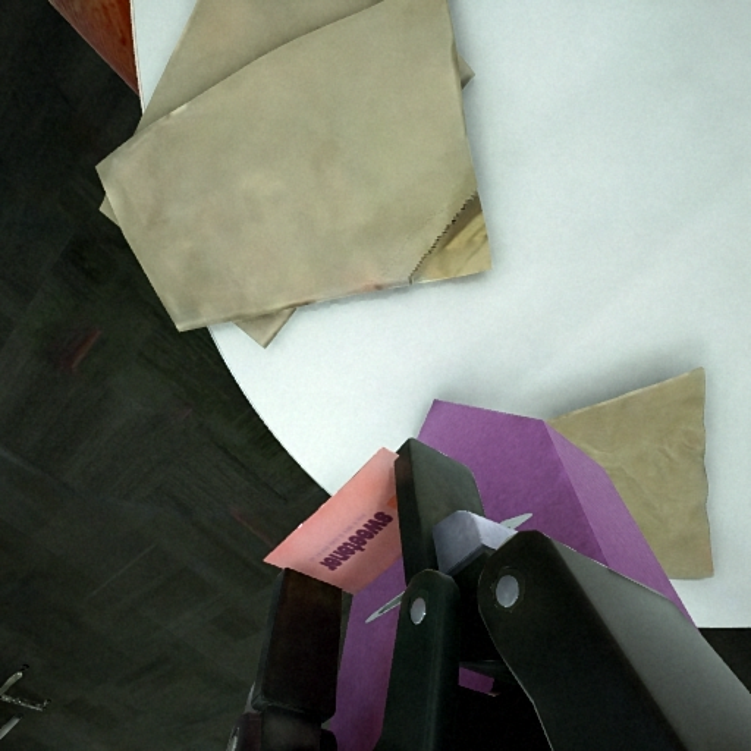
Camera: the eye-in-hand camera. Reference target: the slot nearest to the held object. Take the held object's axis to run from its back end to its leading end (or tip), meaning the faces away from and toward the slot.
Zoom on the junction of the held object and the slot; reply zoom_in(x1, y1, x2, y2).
zoom_in(250, 371, 630, 751)
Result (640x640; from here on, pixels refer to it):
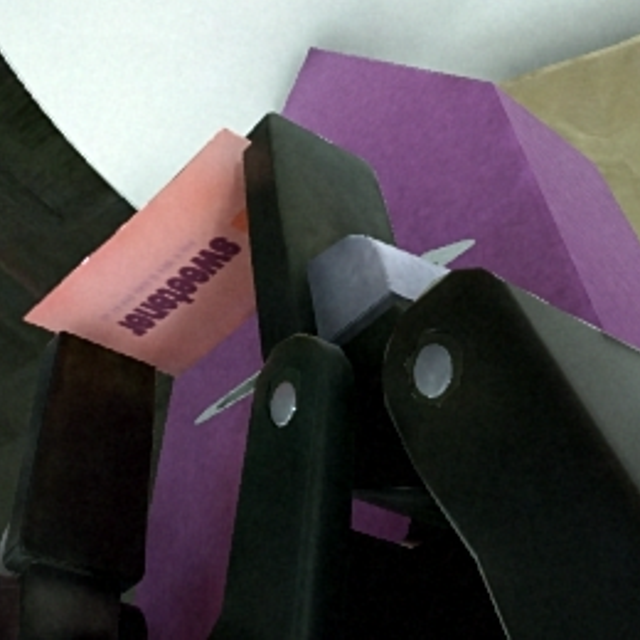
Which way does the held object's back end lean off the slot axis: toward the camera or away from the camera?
Toward
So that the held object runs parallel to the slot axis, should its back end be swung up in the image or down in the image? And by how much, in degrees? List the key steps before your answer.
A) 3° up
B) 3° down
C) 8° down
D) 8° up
Leading end at [267, 304]
30 mm back along its center line: [128, 243]
If it were straight, that would be at [135, 218]
The difference has a component of 24.8 px down in the image
At about 6.1 px/mm, that's 24.8 / 6.1 = 4.1 mm
Its back end leans asin(4.1 / 30) = 8° that way, so its leading end points up in the image
So: D
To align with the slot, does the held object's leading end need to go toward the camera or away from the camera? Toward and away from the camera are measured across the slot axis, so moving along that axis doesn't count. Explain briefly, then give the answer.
Leading end at [267, 304], slot at [314, 343]
Gap along the axis ≈ 15.0 mm
Pushed straight in, it lands at [329, 344]
Its miss has a component of 13.5 px toward the camera
Scale that way ≈ 3.0 px/mm
Offset = 13.5 / 3.0 = 4.5 mm
So: Away
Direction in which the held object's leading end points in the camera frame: [0.82, 0.48, 0.31]
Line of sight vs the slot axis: 58°
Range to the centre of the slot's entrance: 14.8 cm
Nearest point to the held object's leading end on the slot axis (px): [254, 304]
